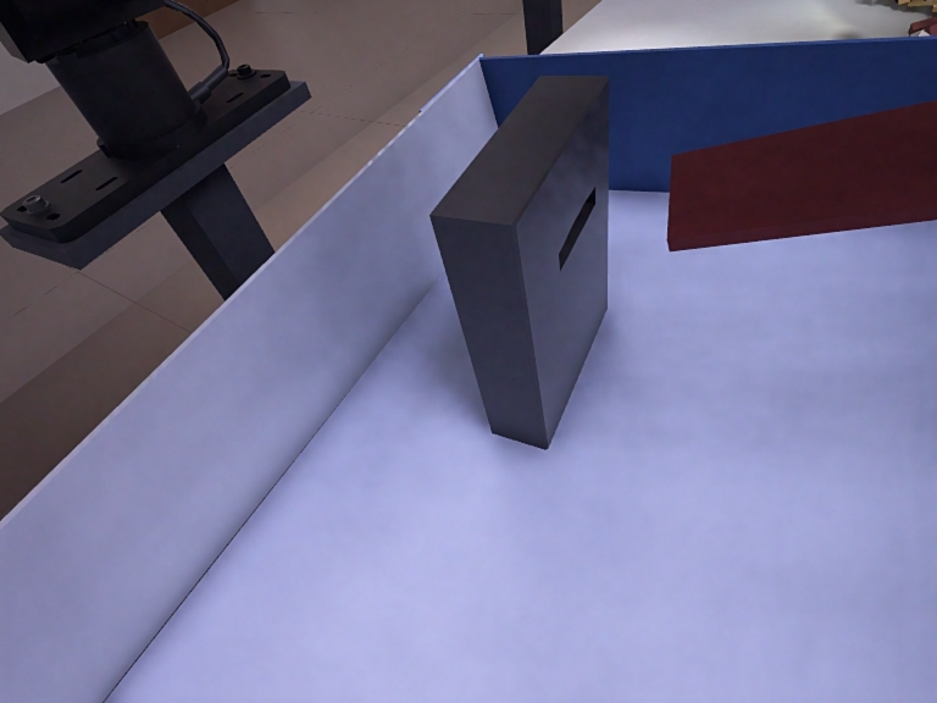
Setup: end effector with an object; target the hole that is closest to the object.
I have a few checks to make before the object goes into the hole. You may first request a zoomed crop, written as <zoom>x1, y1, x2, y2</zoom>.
<zoom>367, 0, 937, 570</zoom>
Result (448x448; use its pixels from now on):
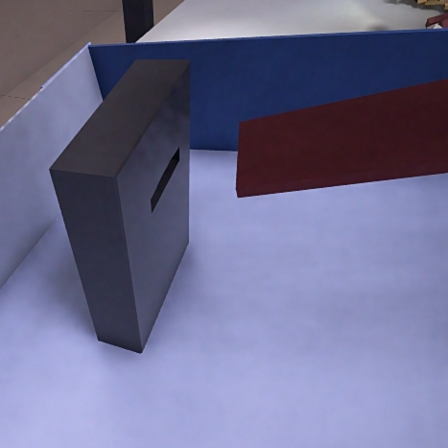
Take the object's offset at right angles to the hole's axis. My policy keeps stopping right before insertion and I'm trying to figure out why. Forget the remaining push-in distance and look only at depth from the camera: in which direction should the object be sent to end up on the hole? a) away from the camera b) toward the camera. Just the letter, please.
a
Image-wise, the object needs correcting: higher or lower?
Lower
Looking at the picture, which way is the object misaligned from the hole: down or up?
Up
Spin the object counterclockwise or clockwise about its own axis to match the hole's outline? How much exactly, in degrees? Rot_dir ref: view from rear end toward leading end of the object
Clockwise, 10°
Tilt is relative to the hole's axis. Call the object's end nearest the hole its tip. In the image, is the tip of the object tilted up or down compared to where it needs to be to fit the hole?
down
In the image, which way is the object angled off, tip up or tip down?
Tip down
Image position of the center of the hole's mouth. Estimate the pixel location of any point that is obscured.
[166, 177]
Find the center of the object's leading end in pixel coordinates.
[238, 158]
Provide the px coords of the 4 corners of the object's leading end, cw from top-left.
[239, 121], [240, 131], [237, 198], [235, 188]
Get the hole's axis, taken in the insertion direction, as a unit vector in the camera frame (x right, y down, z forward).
[-0.88, -0.22, 0.42]
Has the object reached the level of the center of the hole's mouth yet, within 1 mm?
No
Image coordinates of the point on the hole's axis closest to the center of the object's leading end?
[234, 185]
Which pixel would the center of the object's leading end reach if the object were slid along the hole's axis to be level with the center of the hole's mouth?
[166, 151]
